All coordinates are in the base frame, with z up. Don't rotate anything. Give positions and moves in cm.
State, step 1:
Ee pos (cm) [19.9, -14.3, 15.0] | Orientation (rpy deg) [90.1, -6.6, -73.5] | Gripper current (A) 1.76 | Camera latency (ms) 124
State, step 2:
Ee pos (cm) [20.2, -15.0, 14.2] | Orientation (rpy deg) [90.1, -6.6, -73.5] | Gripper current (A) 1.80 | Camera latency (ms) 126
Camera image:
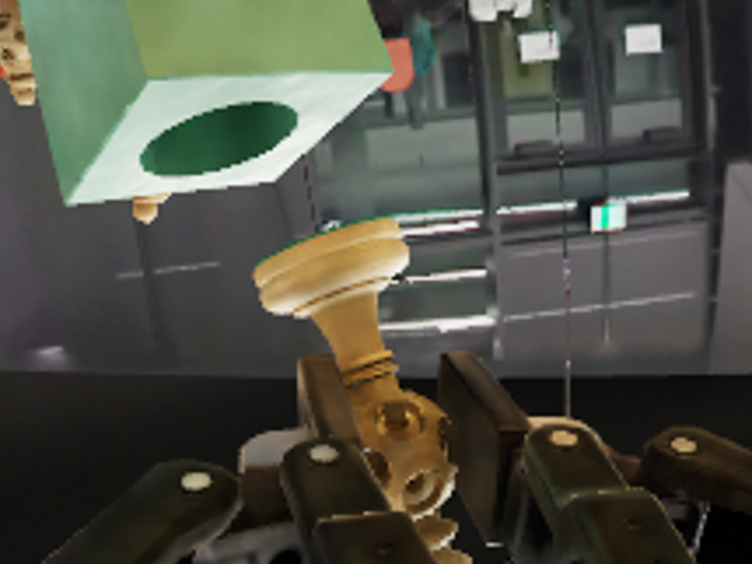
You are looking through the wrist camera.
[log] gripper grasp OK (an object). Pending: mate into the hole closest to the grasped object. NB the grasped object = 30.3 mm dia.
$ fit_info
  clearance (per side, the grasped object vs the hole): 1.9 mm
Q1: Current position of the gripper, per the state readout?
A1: [20.2, -15.0, 14.2]
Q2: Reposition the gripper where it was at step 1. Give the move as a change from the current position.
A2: [-0.3, 0.7, 0.8]
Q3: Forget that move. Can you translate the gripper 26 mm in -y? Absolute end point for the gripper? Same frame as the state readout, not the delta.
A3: [20.2, -17.6, 14.2]
